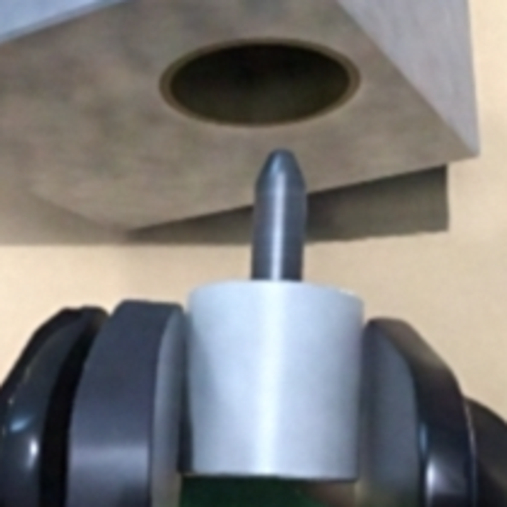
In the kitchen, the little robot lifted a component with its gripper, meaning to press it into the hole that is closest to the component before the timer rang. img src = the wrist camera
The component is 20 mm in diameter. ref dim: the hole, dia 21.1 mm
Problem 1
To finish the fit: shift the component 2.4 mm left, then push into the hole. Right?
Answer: Not yet. Tilt the component's rear end 5° right, pivoting on its leading end. Then make that move, and slide it straight in.
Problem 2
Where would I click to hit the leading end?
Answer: (282, 152)
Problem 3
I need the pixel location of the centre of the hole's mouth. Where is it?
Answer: (259, 87)
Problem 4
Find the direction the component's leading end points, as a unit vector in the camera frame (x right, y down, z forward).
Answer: [0.05, -0.99, 0.16]
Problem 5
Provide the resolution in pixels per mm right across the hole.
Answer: 8.5
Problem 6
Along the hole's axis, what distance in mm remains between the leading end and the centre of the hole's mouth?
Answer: 8.2 mm
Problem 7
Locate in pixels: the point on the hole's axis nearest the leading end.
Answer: (261, 152)
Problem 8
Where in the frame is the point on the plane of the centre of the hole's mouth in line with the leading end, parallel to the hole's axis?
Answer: (279, 86)
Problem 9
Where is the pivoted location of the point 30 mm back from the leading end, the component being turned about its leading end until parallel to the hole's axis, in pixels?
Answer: (291, 409)
